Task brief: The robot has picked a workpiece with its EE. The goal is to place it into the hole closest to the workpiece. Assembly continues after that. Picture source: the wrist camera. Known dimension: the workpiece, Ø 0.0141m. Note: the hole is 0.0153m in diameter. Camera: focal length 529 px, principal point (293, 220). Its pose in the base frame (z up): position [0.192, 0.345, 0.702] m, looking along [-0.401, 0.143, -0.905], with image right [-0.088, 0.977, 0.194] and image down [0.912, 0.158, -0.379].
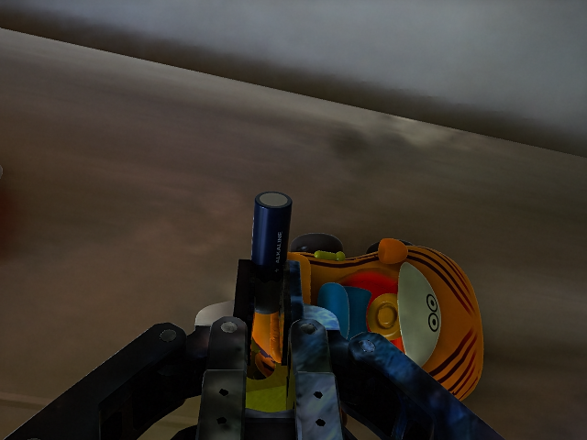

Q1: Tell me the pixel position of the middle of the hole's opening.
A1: (257, 364)
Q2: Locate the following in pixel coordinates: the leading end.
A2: (265, 306)
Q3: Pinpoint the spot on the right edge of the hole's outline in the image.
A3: (275, 365)
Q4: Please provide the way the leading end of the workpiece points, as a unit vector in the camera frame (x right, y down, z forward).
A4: [-0.09, 0.86, 0.50]
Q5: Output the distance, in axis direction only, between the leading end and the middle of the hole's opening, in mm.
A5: 25.8
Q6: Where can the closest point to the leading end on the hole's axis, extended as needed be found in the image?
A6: (259, 325)
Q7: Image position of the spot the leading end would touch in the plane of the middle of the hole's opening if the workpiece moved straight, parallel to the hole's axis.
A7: (263, 345)
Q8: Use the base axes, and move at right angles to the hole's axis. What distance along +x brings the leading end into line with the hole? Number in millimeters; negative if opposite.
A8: 9.2
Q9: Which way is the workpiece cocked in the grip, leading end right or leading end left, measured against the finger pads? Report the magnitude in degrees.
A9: 0 degrees
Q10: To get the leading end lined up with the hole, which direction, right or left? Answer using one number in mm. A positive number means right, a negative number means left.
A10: -2.0
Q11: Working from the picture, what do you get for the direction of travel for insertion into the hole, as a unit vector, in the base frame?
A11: [0.48, 0.15, -0.87]
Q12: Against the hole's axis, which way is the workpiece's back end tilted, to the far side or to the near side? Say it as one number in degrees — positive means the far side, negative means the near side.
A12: 8
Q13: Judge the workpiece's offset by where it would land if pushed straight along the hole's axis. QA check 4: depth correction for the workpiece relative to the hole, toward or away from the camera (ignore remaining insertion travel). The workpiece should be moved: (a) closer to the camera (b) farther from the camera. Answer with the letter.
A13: a
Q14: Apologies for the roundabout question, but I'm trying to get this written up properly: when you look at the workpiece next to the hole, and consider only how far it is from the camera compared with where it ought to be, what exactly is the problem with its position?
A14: It's too far from the camera
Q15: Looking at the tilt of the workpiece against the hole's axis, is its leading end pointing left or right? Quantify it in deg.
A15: 1 degree left
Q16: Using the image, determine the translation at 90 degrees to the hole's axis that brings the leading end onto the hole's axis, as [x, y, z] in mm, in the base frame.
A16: [9.2, -2.0, 4.7]
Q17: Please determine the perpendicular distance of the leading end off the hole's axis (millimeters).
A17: 10.5
